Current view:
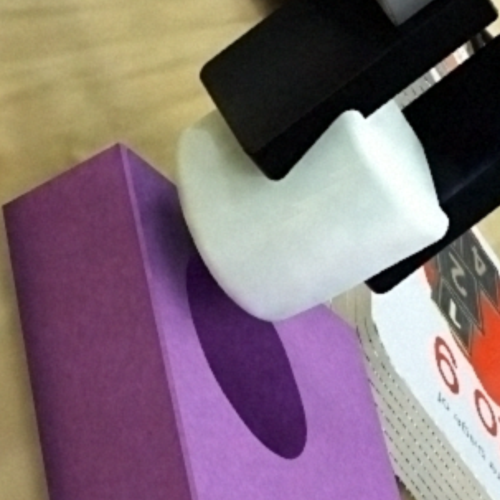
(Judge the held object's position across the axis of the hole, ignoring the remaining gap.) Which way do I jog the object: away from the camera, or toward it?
away
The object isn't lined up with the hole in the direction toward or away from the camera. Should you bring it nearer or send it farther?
Farther
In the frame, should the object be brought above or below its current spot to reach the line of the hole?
Below
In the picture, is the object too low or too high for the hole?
It's too high in the picture.
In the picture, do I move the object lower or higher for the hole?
Move it lower in the picture.
